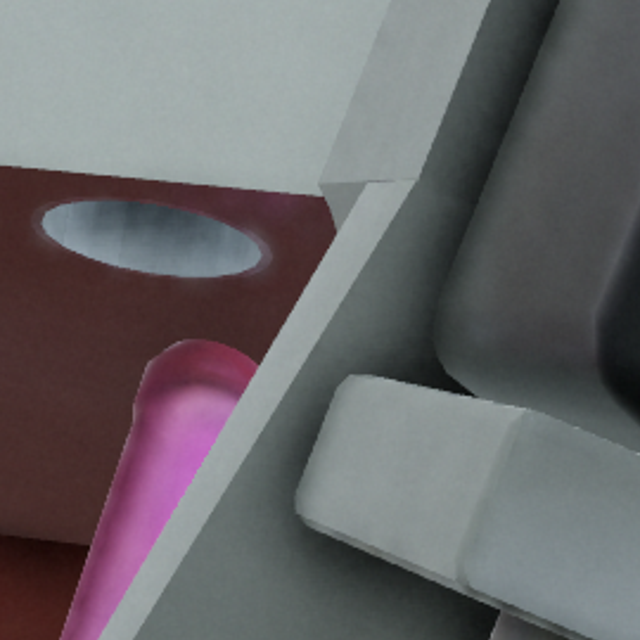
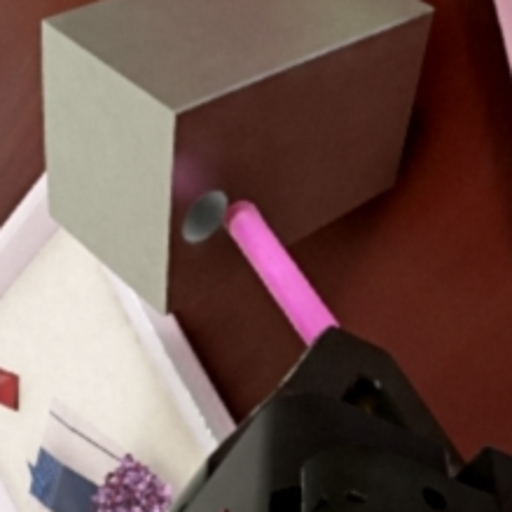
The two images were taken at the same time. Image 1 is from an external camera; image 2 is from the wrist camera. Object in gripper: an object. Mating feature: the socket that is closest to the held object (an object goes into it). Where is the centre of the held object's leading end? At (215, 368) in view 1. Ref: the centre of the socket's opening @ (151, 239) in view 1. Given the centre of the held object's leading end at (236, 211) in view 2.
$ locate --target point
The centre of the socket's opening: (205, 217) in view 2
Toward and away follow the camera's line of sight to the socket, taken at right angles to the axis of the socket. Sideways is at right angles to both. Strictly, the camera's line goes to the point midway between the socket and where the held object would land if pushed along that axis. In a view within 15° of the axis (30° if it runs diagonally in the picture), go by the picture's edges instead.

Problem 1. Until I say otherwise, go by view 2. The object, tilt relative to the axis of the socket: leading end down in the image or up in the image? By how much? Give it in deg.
up, 15°

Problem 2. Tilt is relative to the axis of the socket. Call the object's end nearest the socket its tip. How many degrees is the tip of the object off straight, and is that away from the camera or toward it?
6°, away from the camera

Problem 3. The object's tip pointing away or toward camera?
away

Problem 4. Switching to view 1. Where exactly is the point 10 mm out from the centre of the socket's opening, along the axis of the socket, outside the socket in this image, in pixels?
(125, 401)

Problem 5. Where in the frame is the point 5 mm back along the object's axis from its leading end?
(192, 439)

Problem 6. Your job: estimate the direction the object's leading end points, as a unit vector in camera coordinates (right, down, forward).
[0.34, -0.76, 0.55]

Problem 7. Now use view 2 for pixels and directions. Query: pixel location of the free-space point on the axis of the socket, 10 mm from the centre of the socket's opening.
(235, 240)

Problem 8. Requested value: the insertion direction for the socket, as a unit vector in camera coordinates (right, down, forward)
[-0.72, -0.51, 0.47]

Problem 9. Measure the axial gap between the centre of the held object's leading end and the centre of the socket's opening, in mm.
6.6 mm

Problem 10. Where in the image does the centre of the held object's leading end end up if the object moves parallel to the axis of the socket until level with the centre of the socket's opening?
(216, 196)

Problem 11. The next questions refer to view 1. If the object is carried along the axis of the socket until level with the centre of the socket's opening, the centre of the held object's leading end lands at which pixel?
(231, 262)
